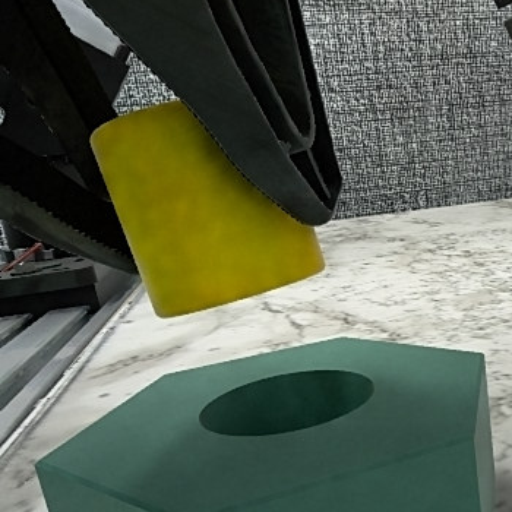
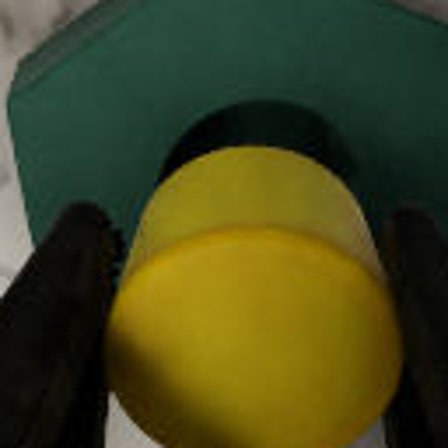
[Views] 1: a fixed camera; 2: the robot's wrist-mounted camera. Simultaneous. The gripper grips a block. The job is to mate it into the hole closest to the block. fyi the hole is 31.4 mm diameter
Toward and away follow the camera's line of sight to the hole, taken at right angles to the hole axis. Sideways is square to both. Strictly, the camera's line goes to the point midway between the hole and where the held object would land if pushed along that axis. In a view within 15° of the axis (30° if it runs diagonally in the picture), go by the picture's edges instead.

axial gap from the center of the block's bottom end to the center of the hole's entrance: 0.020 m
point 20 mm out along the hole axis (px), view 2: [289, 248]
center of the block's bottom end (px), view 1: [245, 293]

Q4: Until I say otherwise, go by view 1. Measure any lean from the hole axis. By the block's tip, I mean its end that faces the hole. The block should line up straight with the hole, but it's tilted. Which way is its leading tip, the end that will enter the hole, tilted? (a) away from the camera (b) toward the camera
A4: b
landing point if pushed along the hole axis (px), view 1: [265, 398]
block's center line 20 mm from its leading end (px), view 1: [206, 182]
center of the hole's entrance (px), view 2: [260, 196]
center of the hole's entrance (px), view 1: [289, 399]

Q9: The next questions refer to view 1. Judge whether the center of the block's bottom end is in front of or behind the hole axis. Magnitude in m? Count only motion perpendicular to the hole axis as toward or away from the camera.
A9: 0.003 m behind
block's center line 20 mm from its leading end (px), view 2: [253, 316]
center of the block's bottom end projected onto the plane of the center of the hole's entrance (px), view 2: [228, 196]
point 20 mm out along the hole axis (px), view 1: [269, 293]
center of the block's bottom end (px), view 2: [253, 249]

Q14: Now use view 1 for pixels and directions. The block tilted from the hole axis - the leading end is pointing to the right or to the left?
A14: right

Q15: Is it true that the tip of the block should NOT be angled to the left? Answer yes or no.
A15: no
